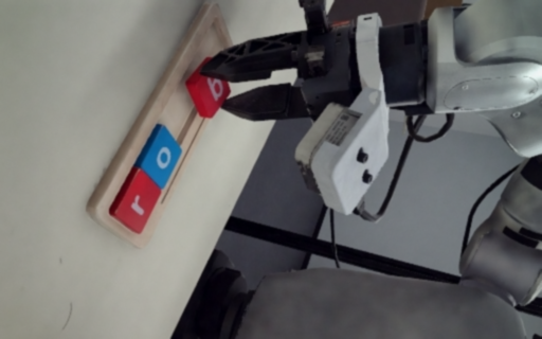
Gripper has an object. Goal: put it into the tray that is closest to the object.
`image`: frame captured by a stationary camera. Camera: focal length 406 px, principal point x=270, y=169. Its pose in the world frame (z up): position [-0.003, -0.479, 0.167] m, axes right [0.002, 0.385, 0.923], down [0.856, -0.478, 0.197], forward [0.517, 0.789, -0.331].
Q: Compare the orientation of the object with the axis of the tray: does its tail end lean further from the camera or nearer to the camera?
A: nearer

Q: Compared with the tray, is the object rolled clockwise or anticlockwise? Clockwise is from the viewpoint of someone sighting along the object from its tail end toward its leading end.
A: clockwise

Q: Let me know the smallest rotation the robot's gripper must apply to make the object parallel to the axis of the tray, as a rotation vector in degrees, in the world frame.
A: [-5, 4, 0]

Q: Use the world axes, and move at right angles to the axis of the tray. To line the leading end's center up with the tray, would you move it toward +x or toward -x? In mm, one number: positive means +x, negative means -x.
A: -4.2

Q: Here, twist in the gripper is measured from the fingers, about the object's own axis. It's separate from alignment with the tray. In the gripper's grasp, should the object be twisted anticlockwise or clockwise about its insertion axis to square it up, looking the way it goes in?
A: Anticlockwise

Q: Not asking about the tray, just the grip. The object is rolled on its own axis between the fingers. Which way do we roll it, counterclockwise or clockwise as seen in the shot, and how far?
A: Counterclockwise, 9.0°
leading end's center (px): x=204, y=87
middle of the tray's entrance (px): x=197, y=81
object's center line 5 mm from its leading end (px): x=209, y=87
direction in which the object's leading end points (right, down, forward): [-0.88, -0.17, 0.44]
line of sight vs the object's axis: 53.2 degrees
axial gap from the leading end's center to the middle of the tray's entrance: 4.4 mm
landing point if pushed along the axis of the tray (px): x=198, y=86
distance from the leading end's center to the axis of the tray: 4.2 mm
